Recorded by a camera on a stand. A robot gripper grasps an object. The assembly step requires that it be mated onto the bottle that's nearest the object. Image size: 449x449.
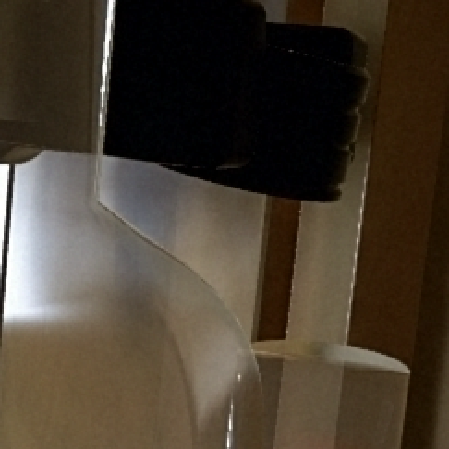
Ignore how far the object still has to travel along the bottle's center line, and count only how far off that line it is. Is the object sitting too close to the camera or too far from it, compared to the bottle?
Too far
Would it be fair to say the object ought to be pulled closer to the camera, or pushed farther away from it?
pulled
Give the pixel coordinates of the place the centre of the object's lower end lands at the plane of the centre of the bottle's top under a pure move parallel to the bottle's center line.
(223, 343)
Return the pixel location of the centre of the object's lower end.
(240, 175)
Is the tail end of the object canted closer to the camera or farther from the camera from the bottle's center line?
closer
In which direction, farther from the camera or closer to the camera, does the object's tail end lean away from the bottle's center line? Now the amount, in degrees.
closer, 3.9 degrees
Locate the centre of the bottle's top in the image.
(323, 361)
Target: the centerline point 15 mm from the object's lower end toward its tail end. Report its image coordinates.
(263, 72)
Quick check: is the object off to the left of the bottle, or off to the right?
It's off to the left.
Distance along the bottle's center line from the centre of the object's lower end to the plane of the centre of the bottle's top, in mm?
24.8 mm
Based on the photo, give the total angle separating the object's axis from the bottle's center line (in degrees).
8.0 degrees
